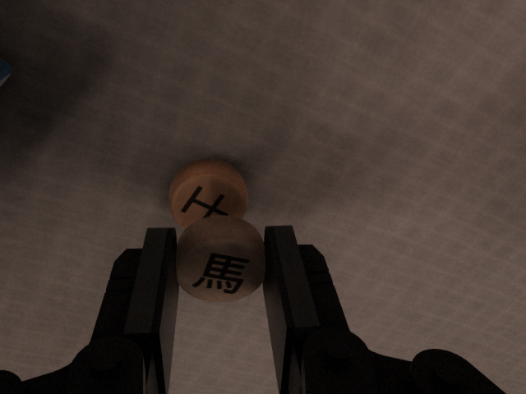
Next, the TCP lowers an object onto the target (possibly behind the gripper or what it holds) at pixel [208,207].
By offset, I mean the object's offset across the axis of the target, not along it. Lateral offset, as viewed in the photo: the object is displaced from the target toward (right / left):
Right
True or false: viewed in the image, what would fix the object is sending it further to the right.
False
